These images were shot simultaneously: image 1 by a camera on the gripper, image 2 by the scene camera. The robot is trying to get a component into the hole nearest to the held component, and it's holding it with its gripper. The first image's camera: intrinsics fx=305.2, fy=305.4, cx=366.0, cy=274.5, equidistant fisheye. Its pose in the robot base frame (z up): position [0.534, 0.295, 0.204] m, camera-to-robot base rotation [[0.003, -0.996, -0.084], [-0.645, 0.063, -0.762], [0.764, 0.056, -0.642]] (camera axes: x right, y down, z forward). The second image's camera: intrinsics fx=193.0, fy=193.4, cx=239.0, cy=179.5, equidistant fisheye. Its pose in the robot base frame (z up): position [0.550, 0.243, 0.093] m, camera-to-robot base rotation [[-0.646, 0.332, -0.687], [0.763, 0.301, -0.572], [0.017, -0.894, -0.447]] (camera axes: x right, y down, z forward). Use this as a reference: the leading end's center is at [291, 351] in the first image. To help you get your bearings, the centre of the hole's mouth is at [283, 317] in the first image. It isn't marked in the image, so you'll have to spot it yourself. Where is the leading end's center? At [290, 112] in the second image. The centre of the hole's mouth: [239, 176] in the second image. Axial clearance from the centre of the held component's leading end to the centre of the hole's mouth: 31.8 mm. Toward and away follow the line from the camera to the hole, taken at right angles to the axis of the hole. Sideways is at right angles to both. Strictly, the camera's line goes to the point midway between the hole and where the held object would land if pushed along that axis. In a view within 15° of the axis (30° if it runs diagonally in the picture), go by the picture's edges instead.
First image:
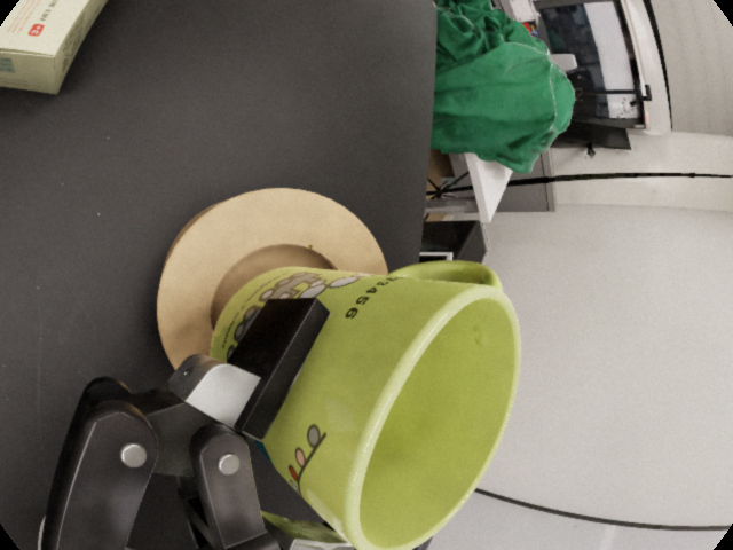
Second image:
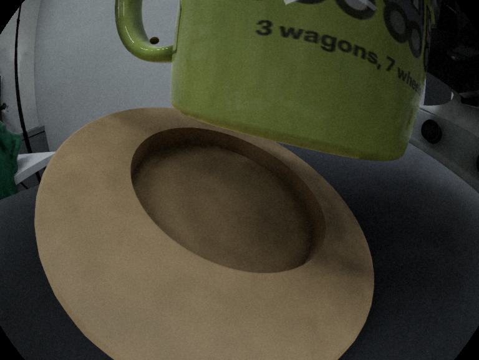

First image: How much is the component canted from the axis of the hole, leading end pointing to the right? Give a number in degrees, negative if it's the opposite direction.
-16
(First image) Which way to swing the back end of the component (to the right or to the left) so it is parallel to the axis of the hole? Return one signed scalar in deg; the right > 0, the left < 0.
-16
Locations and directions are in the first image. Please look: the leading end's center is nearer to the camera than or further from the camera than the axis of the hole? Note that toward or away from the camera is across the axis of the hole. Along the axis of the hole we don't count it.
Further
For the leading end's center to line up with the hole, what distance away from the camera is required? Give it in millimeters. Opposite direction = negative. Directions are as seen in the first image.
-3
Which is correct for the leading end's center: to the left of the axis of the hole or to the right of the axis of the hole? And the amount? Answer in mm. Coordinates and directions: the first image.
6 mm left
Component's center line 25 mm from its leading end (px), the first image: [319, 367]
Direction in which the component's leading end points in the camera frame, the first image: [-0.68, -0.08, 0.73]
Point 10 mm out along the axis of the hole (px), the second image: [249, 156]
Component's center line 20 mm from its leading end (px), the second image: [299, 60]
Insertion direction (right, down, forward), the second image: [-0.39, 0.77, 0.51]
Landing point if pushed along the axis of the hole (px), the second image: [254, 179]
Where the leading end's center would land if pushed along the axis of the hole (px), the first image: [277, 327]
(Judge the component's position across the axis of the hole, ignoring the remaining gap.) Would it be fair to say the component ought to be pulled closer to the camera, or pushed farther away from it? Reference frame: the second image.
pulled
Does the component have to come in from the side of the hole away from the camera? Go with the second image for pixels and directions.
Yes
